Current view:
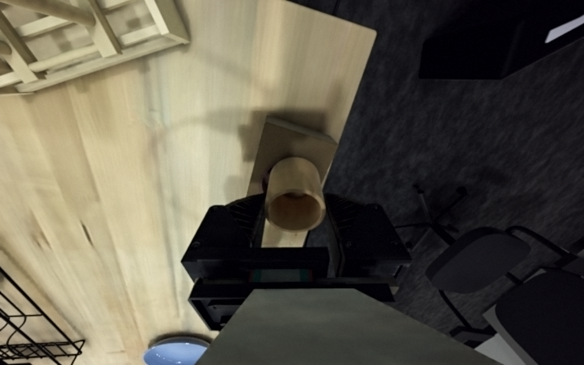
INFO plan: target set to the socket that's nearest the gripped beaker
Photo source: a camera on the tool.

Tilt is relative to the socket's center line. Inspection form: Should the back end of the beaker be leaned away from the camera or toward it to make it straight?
The back end should be leaned 6° toward the camera.
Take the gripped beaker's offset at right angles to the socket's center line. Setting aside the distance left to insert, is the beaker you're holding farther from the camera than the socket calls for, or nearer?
Nearer
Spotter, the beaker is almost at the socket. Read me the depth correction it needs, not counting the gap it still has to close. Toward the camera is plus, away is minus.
-10 mm
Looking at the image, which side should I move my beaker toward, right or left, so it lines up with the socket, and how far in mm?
Left, 11 mm
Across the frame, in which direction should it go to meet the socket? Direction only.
left
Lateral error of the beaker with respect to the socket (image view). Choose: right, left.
Right
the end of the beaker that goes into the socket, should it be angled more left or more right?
left
